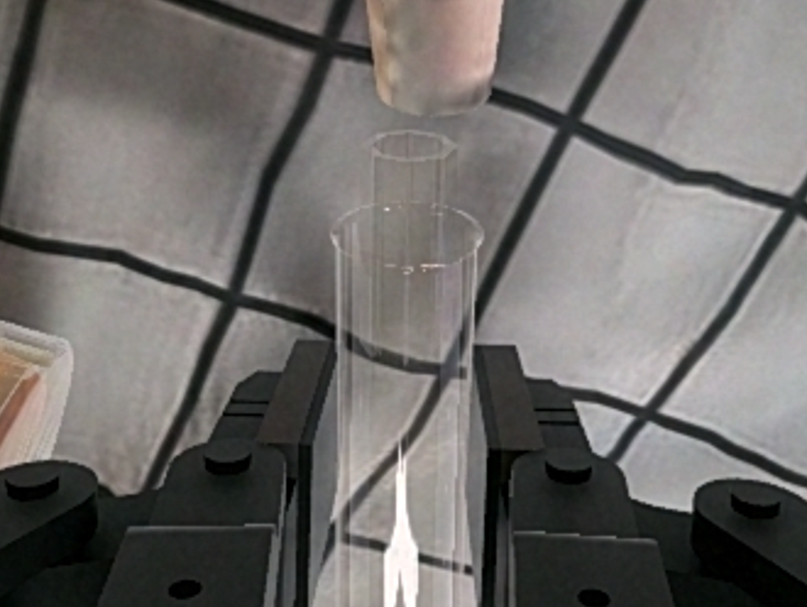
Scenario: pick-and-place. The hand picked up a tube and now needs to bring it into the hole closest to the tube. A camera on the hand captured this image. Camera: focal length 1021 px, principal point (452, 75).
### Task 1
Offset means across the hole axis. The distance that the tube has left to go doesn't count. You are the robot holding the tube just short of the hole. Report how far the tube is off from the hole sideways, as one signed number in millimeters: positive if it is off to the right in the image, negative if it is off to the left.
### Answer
-3 mm
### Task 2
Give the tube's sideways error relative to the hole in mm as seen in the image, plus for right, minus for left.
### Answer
-3 mm
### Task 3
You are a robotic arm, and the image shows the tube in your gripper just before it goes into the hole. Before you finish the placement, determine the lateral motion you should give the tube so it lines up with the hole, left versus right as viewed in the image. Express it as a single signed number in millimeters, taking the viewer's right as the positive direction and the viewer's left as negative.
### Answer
+3 mm
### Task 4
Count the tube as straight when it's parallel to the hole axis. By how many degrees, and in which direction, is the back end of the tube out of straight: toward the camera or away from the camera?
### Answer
10°, toward the camera
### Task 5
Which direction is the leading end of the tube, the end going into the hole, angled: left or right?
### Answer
right
